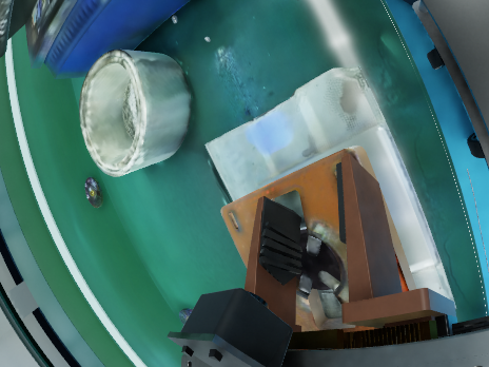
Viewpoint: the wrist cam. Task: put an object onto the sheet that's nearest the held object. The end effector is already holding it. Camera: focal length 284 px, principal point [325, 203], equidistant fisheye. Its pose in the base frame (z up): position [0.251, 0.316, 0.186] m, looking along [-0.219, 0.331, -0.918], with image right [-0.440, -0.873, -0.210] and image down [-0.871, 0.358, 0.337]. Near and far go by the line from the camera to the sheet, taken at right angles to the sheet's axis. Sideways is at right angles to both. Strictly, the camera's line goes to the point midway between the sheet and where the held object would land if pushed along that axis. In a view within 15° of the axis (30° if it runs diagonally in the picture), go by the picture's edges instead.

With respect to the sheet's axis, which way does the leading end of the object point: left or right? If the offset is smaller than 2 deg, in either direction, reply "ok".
right
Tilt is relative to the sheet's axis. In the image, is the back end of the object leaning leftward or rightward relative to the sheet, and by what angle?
Leftward, 13°
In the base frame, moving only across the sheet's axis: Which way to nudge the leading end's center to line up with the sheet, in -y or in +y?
+y
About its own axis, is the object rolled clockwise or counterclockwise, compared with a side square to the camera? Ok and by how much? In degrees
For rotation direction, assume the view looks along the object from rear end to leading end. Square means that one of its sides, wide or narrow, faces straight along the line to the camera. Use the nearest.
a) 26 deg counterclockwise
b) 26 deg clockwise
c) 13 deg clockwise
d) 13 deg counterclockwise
b
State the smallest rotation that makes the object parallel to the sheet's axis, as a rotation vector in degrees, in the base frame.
[11, -8, 0]
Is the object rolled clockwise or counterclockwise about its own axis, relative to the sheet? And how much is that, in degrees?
clockwise, 1 deg
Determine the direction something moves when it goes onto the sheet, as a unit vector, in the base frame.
[0.00, 0.00, -1.00]
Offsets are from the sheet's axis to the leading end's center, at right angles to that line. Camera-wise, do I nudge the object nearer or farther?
farther
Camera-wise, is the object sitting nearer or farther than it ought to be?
nearer
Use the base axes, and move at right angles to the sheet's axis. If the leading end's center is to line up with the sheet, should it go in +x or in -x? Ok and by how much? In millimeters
-x, 5.0 mm
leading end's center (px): [320, 258]
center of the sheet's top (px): [332, 233]
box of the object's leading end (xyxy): [231, 142, 426, 330]
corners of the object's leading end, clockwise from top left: [231, 201], [362, 142], [426, 319], [293, 330]
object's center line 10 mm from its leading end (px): [312, 265]
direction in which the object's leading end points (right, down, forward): [0.43, -0.28, 0.86]
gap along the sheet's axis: 48.3 mm
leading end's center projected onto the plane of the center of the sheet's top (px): [334, 226]
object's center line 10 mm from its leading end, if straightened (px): [316, 267]
